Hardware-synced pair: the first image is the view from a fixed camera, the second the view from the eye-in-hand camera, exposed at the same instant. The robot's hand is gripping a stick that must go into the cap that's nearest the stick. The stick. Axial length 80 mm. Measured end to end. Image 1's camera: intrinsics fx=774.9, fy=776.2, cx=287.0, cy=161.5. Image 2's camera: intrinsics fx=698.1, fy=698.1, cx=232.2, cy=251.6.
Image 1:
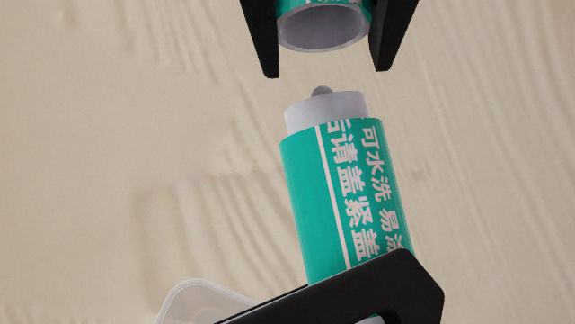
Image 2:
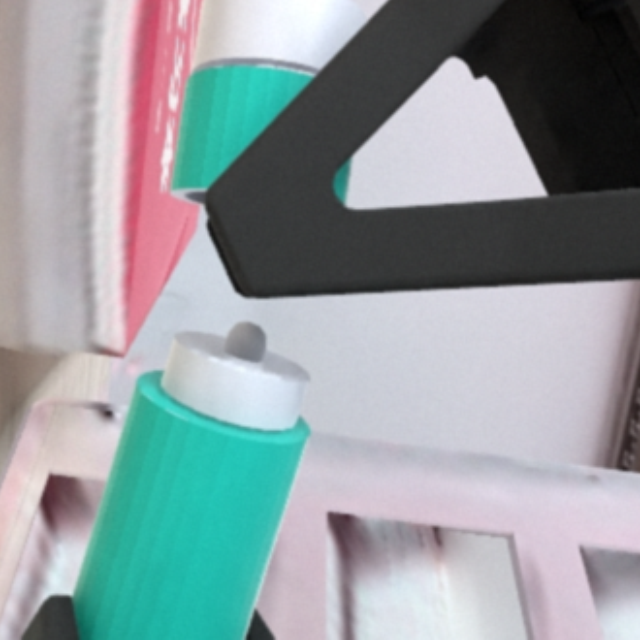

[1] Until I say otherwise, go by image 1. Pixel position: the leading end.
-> (320, 86)
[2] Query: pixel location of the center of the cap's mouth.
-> (322, 28)
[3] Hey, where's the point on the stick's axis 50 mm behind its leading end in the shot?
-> (367, 293)
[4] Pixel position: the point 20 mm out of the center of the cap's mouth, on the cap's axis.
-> (330, 101)
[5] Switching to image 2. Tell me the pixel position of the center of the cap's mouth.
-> (256, 205)
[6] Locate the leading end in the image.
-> (252, 322)
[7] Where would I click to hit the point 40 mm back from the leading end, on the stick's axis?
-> (170, 587)
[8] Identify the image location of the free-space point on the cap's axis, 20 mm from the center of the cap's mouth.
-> (237, 344)
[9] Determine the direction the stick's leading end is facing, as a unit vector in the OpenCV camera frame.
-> [0.29, -0.95, -0.07]
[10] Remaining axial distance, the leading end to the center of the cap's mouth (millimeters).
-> 16.6 mm
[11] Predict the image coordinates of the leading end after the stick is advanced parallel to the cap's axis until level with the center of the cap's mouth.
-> (268, 204)
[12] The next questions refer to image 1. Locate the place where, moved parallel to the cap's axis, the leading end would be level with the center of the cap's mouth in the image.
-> (313, 25)
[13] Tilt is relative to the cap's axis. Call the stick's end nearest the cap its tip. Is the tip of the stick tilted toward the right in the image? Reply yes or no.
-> no
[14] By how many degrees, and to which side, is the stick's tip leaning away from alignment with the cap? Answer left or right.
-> 6 degrees, left
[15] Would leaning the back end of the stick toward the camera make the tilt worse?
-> No
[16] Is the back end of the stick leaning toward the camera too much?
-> No
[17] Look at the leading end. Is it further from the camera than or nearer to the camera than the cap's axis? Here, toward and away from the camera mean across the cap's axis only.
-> nearer
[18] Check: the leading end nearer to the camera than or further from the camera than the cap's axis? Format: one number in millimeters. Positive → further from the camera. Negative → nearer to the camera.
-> -1.7
